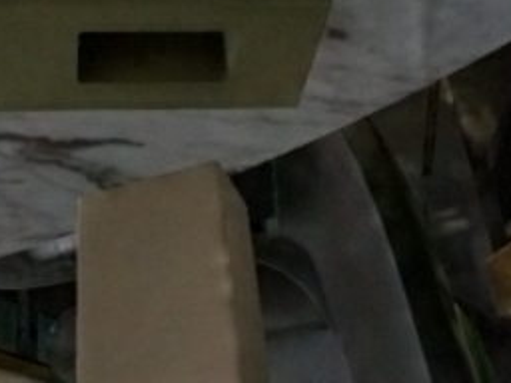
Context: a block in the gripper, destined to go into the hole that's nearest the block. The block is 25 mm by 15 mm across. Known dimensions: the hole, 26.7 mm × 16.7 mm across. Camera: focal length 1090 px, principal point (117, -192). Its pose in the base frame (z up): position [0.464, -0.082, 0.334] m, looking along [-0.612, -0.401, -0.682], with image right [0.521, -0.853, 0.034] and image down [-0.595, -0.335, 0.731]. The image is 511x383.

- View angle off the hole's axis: 60 degrees
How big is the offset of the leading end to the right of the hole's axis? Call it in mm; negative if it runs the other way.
-1
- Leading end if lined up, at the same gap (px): (163, 161)
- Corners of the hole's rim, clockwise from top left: (78, 32), (241, 30), (229, 81), (77, 83)
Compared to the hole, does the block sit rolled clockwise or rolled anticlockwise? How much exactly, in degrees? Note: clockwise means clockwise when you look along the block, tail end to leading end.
Anticlockwise, 25 degrees
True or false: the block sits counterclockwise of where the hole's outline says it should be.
True.
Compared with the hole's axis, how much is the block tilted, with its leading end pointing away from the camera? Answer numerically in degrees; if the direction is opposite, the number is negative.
10
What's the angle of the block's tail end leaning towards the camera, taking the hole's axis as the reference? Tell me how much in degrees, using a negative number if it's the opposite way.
10
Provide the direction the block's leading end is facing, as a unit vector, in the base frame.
[-0.14, -0.10, -0.99]
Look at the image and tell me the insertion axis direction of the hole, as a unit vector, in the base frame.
[0.00, 0.00, -1.00]
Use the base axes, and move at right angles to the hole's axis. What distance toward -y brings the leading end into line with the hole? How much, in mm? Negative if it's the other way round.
-8
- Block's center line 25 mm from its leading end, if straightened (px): (172, 361)
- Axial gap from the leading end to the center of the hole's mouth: 18 mm
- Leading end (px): (162, 200)
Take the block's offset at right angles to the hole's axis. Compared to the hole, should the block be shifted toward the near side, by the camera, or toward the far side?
Toward the near side, 15 mm.
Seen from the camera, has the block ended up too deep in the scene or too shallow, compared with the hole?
Too deep
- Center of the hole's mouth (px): (156, 57)
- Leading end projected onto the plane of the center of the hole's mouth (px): (156, 100)
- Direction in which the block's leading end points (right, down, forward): [-0.02, -0.61, 0.80]
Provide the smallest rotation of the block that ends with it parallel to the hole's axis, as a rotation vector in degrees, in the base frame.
[5, -8, 0]
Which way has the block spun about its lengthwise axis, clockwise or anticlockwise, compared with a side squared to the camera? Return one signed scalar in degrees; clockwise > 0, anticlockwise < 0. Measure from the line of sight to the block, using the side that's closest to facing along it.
-20
